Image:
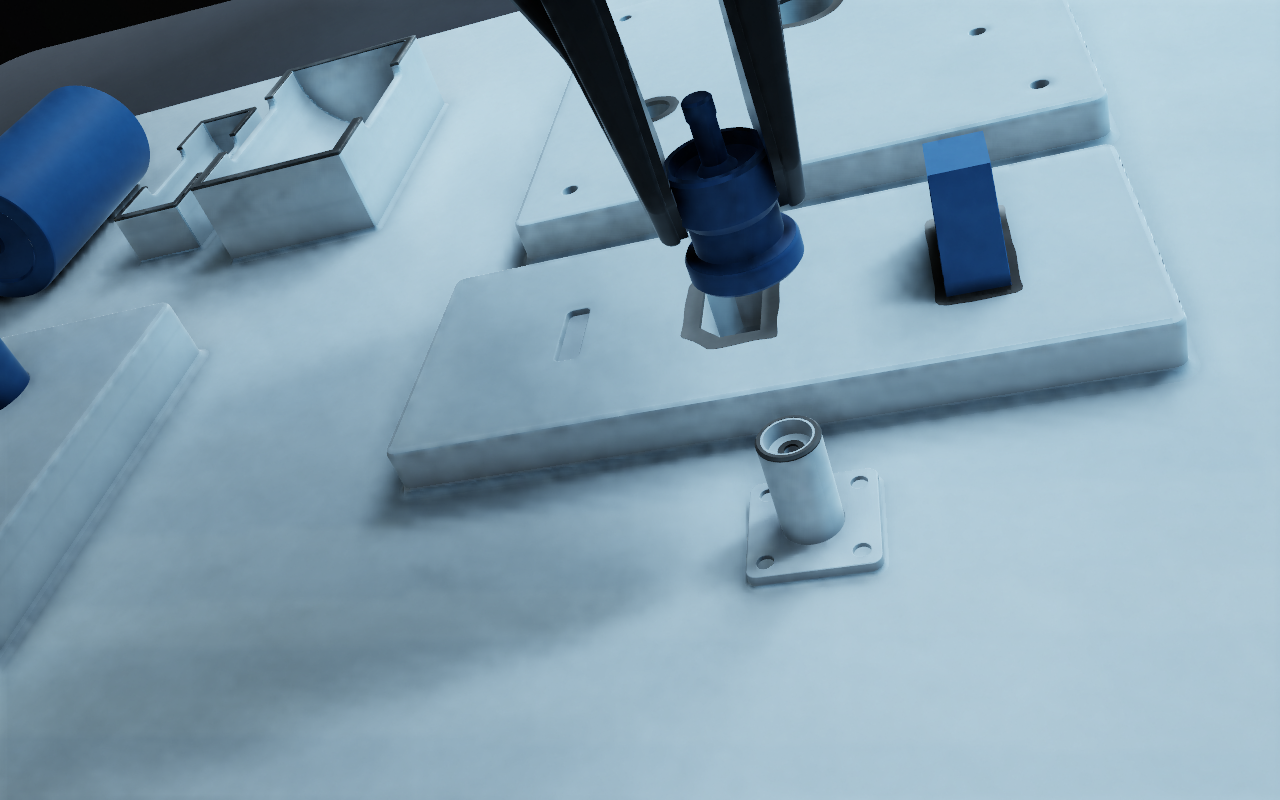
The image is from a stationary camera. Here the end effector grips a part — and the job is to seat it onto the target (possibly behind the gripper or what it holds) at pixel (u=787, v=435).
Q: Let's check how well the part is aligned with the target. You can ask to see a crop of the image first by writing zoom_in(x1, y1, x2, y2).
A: zoom_in(420, 0, 1010, 590)
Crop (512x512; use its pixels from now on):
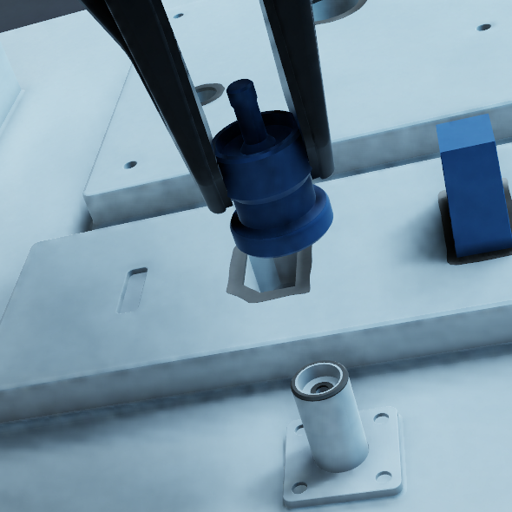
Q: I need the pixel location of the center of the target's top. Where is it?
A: x=318, y=378
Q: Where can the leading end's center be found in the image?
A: x=284, y=229
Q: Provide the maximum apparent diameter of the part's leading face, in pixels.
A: 102 px
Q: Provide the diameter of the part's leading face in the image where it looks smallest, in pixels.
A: 52 px
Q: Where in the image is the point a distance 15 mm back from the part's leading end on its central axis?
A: x=253, y=131
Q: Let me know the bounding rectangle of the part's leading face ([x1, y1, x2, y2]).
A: [235, 200, 334, 260]
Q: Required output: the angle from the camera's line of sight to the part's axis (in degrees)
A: 59°
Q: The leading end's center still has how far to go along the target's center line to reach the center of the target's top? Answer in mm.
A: 21 mm
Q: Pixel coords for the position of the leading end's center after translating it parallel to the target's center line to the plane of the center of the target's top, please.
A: x=320, y=350
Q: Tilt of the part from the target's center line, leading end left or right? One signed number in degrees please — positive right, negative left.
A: +1
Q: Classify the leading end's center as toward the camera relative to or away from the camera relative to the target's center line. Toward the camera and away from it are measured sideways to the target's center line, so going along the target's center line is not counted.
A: away
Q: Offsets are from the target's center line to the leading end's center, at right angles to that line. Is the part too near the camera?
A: No
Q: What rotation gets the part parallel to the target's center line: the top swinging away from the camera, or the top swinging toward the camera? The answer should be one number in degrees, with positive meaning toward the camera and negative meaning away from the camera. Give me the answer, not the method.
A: 0
